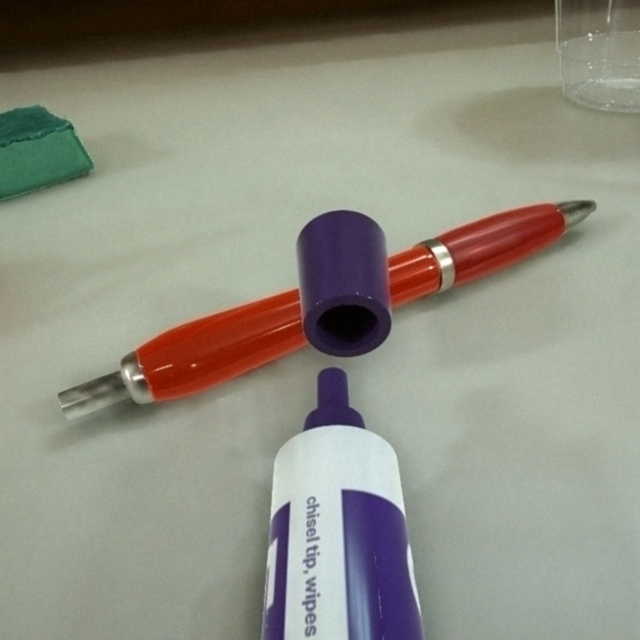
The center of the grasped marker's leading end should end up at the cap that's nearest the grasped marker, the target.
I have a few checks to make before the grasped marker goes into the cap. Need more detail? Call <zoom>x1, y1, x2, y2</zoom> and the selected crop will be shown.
<zoom>130, 280, 460, 610</zoom>
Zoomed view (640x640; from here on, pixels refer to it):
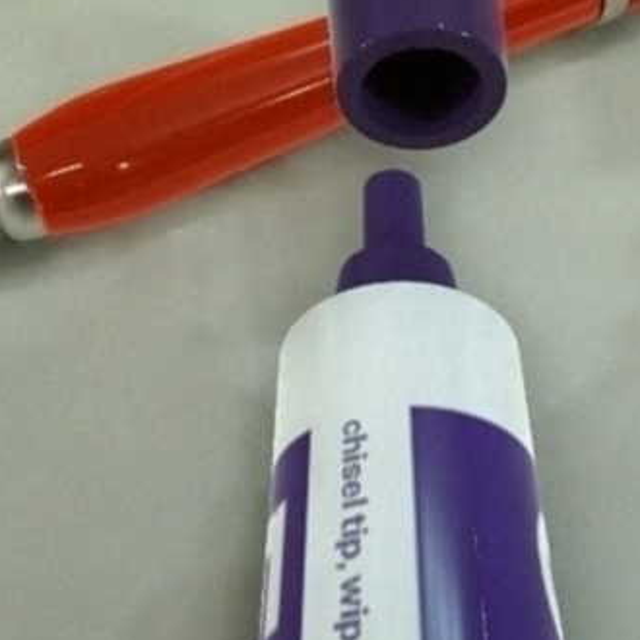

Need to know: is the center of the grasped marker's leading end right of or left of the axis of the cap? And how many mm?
Left, 3 mm

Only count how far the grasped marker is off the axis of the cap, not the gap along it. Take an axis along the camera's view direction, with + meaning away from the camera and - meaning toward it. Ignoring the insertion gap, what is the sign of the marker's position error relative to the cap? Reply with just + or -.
+

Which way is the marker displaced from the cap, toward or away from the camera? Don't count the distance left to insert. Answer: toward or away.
away

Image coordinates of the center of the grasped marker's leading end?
(391, 174)

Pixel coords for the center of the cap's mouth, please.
(421, 93)

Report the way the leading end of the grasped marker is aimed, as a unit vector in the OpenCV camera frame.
[-0.01, -0.61, 0.79]

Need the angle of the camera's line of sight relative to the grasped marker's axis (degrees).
43°

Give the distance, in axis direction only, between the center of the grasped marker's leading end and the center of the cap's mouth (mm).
8 mm

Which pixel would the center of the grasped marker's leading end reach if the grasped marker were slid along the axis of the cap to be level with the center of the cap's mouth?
(388, 110)

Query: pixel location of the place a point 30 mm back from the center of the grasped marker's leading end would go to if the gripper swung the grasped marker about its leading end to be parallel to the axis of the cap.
(407, 524)
